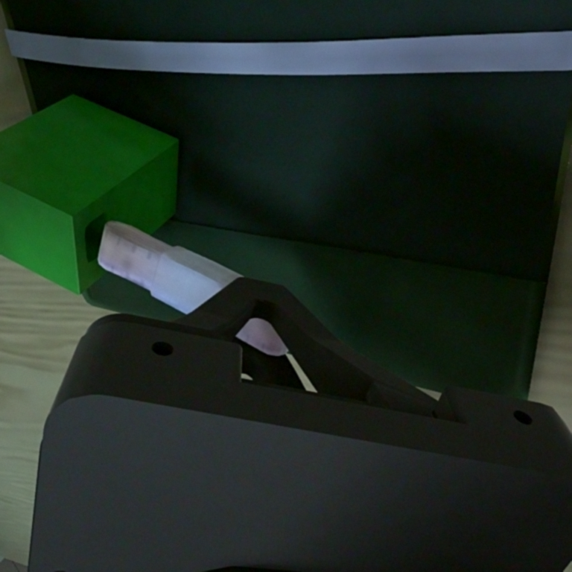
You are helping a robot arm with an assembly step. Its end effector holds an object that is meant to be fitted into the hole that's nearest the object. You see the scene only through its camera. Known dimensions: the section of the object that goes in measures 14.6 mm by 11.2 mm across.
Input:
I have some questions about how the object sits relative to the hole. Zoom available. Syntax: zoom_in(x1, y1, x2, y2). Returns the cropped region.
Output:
zoom_in(40, 100, 280, 340)
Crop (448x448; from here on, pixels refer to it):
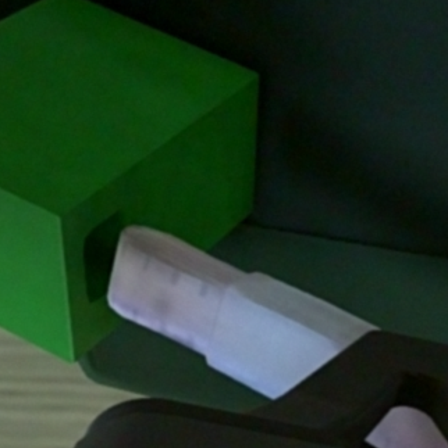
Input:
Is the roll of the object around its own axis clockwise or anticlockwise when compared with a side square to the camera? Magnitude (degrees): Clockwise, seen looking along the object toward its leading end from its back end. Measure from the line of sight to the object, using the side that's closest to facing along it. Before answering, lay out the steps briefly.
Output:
Across its leading end, its midline runs from (113, 298) to (128, 225)
Square to the camera, that would run from (102, 299) to (139, 225)
So it's rolled about 29° anticlockwise
Answer: 29 degrees anticlockwise
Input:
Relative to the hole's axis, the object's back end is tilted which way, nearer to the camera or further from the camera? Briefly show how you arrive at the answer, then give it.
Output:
Leading end at (121, 262)
30 mm back along its center line: (282, 341)
If it were straight, that would be at (280, 340)
The difference has a component of 2.7 px further from the camera
At about 2.38 px/mm, that's 2.7 / 2.38 = 1.1 mm
Its back end leans asin(1.1 / 30) = 2° that way, so its leading end points nearer to the camera
Answer: further
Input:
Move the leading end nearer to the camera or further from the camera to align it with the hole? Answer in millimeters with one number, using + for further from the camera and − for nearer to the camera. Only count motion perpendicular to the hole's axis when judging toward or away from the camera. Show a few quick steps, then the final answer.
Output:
Leading end at (121, 262), hole at (108, 255)
Gap along the axis ≈ 6.5 mm
Pushed straight in, it lands at (87, 246)
Its miss has a component of 22.9 px nearer to the camera
Scale that way ≈ 3.28 px/mm
Offset = 22.9 / 3.28 = 7.0 mm
Answer: 7.0
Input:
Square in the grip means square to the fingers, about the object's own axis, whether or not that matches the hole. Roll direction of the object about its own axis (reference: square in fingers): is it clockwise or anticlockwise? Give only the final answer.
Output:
clockwise
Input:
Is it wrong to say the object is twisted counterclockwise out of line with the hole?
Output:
Yes
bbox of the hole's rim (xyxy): [81, 201, 133, 308]
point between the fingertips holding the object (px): (399, 387)
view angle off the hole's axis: 60 degrees
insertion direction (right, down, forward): [-0.88, -0.41, 0.23]
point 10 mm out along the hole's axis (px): (158, 279)
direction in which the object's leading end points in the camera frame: [-0.89, -0.42, 0.19]
